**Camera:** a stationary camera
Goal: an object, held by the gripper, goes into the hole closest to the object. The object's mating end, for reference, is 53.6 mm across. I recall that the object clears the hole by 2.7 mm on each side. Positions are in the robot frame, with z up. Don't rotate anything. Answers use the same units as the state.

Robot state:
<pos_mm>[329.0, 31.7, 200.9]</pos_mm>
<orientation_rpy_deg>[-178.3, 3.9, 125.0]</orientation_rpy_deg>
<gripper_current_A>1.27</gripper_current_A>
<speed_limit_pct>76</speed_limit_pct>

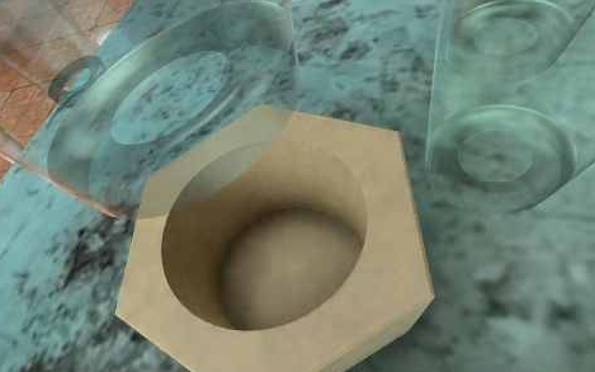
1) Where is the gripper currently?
[329.0, 31.7, 200.9]
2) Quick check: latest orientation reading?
[-178.3, 3.9, 125.0]
